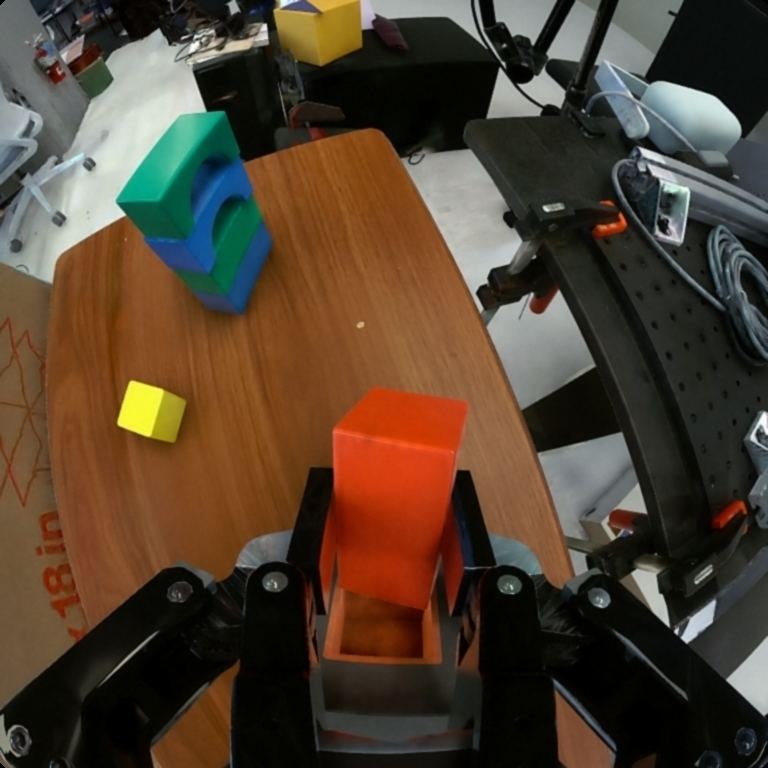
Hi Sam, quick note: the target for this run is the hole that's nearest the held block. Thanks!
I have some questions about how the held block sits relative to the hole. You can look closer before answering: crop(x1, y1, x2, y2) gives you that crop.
crop(190, 368, 590, 768)
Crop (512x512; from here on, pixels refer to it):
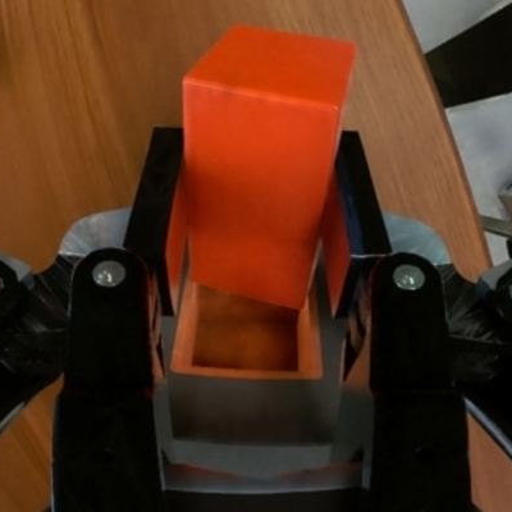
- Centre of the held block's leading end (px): (261, 257)
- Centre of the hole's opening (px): (249, 319)
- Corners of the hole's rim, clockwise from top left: (195, 271), (306, 277), (312, 371), (180, 364)
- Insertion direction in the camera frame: [-0.04, 0.94, 0.34]
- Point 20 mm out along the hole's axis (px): (253, 273)
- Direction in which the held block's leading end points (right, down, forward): [-0.04, 0.93, 0.36]
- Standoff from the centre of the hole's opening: 10.4 mm
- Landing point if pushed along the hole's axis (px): (259, 281)
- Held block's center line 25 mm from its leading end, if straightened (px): (267, 188)
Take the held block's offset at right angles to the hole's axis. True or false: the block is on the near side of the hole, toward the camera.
False
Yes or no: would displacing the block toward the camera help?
Yes
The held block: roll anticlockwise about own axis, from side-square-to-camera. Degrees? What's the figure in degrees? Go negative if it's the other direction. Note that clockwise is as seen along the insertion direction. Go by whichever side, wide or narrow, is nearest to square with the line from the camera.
-12
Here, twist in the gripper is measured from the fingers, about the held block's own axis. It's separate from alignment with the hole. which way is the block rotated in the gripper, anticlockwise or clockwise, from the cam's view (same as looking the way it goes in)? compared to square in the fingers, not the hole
clockwise
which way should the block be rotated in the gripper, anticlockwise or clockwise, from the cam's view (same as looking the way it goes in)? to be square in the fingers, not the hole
anticlockwise
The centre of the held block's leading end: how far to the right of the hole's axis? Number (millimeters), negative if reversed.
1.7
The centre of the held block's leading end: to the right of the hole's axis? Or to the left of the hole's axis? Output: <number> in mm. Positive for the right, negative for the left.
1.7
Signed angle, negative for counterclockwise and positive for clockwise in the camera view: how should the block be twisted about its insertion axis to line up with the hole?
-15°
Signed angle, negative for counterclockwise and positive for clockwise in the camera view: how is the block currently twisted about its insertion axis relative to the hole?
15°
